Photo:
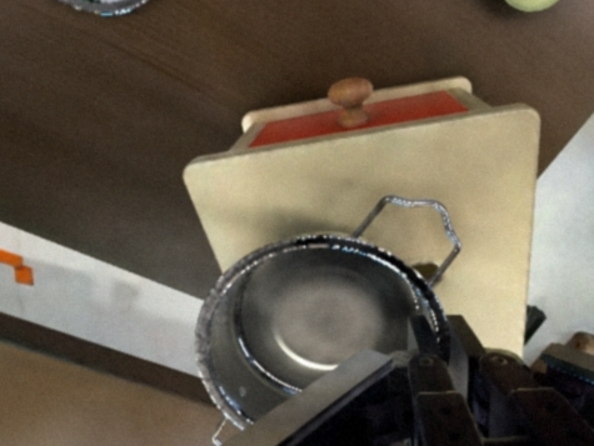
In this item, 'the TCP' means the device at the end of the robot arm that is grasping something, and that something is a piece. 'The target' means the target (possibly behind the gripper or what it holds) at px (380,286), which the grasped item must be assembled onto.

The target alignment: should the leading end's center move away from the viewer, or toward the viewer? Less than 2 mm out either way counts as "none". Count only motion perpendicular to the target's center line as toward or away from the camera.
Toward

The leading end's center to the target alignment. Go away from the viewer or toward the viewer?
Toward

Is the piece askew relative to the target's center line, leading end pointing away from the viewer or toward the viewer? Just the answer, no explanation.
Away
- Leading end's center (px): (328, 319)
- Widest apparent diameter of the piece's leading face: 183 px
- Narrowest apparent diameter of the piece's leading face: 161 px
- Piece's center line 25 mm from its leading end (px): (325, 350)
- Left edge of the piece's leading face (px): (237, 321)
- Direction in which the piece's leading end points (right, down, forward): [-0.03, -0.32, 0.95]
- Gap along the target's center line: 18.4 mm
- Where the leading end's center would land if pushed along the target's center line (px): (330, 295)
